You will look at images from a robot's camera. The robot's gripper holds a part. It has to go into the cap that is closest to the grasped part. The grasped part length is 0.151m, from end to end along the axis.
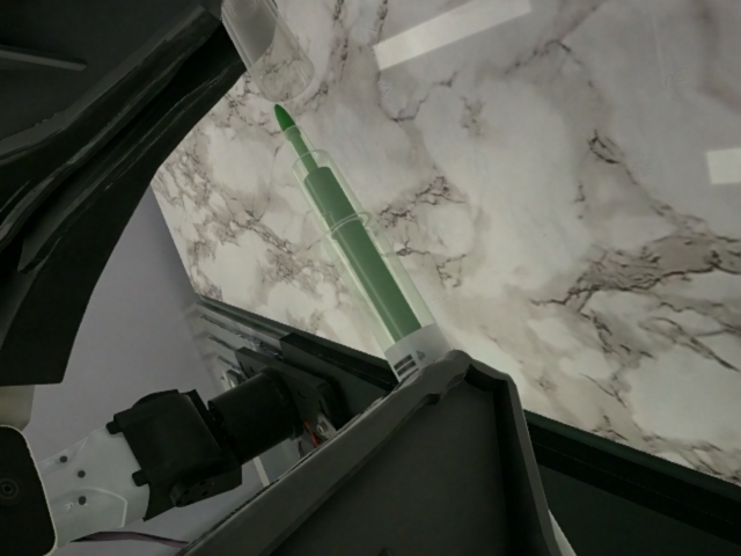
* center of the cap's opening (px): (287, 79)
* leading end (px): (275, 104)
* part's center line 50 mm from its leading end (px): (416, 348)
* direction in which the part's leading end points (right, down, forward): [-0.48, -0.84, 0.26]
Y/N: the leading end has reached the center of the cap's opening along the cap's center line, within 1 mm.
yes
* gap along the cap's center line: 0.6 mm
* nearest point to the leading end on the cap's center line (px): (288, 82)
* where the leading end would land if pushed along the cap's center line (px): (274, 101)
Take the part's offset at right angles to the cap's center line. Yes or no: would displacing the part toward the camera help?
Yes
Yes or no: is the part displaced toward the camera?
No
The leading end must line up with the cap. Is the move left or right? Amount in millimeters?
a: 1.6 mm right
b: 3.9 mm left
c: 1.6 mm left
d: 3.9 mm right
d
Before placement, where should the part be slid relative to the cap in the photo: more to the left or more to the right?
It should be slid more to the right.
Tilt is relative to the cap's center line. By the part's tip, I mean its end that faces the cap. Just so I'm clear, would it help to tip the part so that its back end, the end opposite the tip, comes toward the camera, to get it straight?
Yes
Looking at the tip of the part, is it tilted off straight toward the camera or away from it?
Toward
